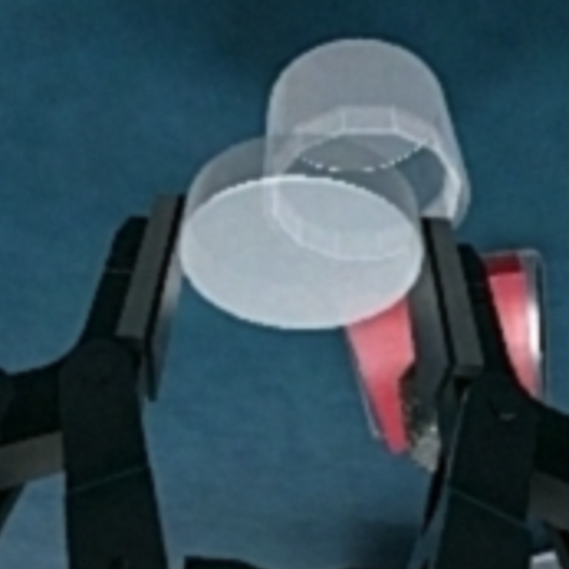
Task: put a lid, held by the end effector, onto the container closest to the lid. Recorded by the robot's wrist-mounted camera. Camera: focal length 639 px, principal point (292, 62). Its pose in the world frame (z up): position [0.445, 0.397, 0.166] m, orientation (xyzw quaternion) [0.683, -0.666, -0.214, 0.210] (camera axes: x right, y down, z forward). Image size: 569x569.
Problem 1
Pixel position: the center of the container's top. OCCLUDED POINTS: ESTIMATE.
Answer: (365, 199)
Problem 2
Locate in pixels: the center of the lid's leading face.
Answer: (301, 218)
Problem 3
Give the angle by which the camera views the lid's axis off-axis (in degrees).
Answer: 49.7
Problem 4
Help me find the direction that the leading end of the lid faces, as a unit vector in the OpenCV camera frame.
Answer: [0.04, -0.59, 0.81]
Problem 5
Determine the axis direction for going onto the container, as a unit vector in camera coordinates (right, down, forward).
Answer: [0.01, -0.57, 0.82]
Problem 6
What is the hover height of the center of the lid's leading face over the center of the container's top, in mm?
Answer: 9
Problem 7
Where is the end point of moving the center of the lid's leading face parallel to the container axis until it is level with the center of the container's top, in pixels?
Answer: (301, 188)
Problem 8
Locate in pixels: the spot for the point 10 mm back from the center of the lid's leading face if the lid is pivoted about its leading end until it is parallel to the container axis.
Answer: (301, 252)
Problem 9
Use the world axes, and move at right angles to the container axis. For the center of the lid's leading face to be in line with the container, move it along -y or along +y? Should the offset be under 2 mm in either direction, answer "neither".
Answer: -y
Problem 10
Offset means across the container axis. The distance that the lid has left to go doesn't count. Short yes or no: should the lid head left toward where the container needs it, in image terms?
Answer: No
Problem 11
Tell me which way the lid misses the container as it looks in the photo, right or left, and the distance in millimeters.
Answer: Left, 16 millimeters
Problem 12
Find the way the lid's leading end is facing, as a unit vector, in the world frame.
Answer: [0.02, -0.02, -1.00]
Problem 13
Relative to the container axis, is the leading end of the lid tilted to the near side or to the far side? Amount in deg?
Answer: 1.0 deg to the near side
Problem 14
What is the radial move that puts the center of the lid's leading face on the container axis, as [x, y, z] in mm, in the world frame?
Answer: [-3.2, -16.0, 0.0]
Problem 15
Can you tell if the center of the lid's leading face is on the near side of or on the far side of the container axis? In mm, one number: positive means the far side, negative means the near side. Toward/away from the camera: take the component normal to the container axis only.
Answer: -5
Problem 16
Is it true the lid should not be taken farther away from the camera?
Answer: No
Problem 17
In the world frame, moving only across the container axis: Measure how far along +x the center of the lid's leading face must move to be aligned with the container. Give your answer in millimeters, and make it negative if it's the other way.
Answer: -3
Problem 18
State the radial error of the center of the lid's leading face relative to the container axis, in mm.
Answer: 16
